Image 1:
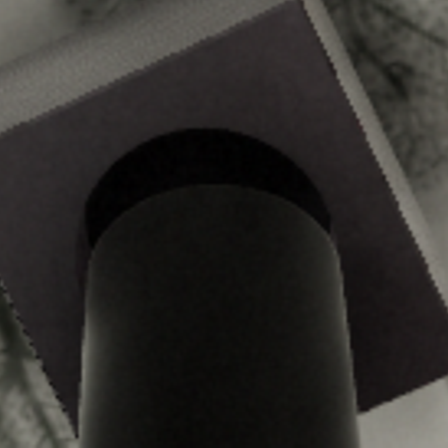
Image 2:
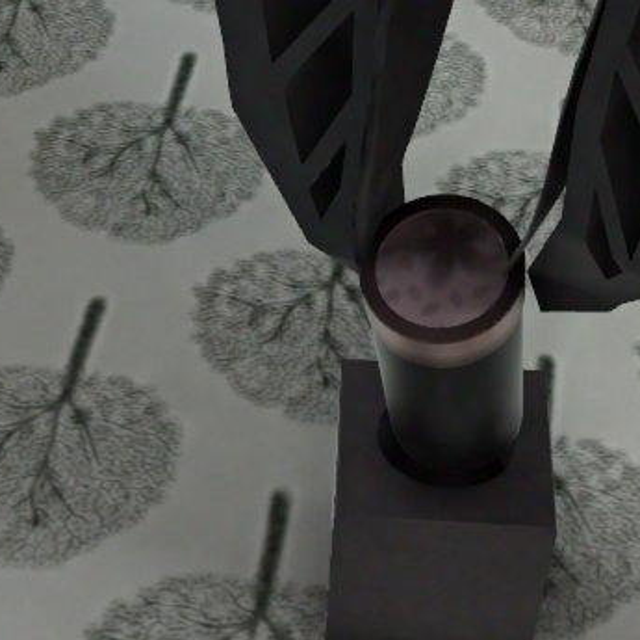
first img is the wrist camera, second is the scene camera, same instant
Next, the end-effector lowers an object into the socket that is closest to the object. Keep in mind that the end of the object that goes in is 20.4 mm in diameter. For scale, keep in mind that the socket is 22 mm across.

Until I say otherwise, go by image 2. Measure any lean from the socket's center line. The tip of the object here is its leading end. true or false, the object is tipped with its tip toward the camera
false
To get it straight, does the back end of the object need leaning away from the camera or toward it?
Away from the camera
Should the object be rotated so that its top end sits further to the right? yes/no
yes
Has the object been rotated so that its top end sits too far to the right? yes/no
no
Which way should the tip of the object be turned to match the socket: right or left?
Left
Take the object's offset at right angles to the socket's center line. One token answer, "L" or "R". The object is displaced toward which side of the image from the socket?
R
